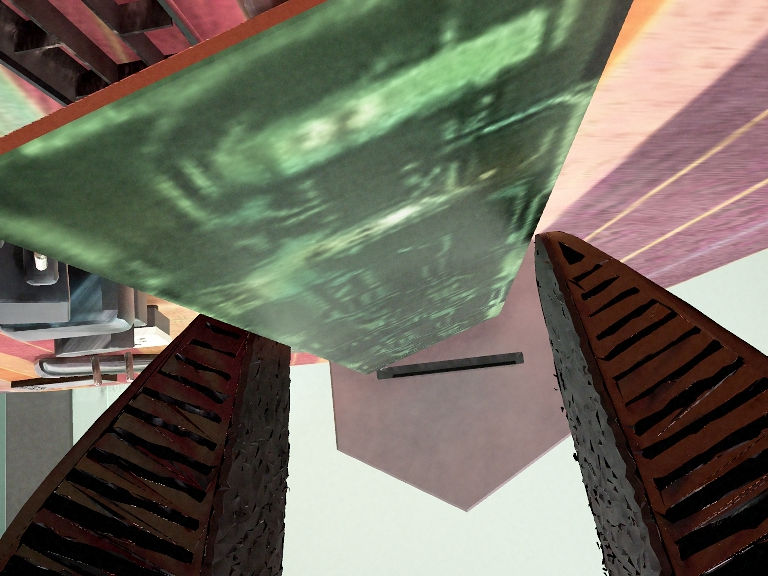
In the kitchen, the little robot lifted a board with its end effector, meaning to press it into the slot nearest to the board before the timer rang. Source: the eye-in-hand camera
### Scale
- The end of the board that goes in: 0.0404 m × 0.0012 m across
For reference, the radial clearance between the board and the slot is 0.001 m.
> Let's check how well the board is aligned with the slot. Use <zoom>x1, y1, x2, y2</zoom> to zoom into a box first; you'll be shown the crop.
<zoom>230, 140, 600, 510</zoom>
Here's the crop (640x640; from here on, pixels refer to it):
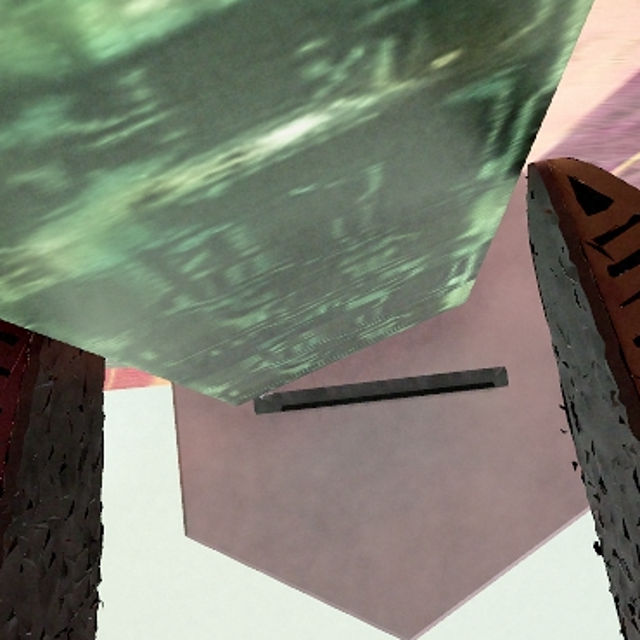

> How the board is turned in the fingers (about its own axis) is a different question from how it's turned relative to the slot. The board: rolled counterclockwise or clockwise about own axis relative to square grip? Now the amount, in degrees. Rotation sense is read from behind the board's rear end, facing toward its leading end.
counterclockwise, 18°

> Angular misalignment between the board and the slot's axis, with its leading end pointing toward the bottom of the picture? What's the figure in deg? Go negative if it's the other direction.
0

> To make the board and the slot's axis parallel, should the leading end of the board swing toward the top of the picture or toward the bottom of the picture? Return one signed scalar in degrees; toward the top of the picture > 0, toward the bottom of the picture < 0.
0

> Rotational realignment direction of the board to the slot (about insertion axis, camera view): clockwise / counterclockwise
clockwise

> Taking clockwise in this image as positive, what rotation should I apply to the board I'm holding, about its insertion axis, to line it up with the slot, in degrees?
+18°

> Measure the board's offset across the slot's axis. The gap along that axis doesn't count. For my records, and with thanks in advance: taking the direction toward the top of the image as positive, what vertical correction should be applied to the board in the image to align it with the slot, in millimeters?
-6 mm

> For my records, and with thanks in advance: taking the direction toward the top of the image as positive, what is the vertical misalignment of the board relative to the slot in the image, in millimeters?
+6 mm
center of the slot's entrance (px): (378, 390)
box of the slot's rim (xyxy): [252, 365, 509, 414]
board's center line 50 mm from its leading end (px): (331, 308)
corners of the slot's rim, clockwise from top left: (252, 395), (506, 365), (509, 386), (254, 414)
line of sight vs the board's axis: 6°
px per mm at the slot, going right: 6.0
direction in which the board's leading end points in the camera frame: [0.12, 0.18, 0.98]
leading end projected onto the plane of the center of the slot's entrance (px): (353, 356)
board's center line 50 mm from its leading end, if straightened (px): (319, 309)
